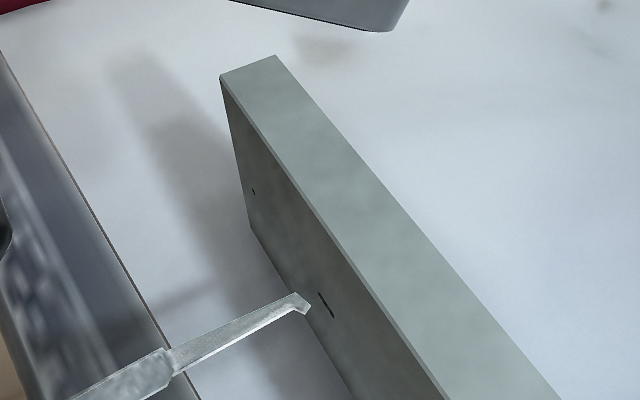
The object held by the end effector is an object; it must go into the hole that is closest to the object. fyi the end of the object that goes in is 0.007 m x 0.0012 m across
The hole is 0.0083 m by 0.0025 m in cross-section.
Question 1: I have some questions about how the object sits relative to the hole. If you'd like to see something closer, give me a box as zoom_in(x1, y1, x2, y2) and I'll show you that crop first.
zoom_in(220, 200, 400, 380)
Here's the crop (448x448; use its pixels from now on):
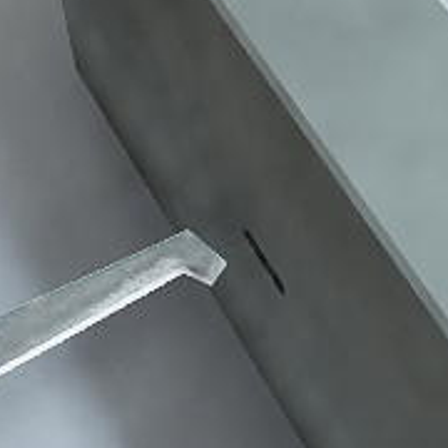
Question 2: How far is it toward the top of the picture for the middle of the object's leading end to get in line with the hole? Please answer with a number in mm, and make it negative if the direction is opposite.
-3.2
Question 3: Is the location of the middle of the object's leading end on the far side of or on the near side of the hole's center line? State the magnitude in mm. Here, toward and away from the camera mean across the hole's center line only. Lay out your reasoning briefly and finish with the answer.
Leading end at (215, 246), hole at (262, 259)
Gap along the axis ≈ 2.3 mm
Pushed straight in, it lands at (235, 236)
Its miss has a component of 14.9 px to the far side
Scale that way ≈ 2.16 px/mm
Offset = 14.9 / 2.16 = 6.9 mm
=> far side, 6.9 mm
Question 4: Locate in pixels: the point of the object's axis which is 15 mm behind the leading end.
(81, 319)
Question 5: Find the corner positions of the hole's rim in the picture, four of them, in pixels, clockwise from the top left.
(241, 219), (284, 286), (284, 299), (242, 232)
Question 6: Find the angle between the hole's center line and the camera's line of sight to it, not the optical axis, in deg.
77°
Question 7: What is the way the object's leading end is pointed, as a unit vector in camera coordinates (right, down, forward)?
[0.86, -0.43, 0.28]
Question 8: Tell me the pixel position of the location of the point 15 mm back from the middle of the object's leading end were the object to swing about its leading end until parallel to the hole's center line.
(79, 315)
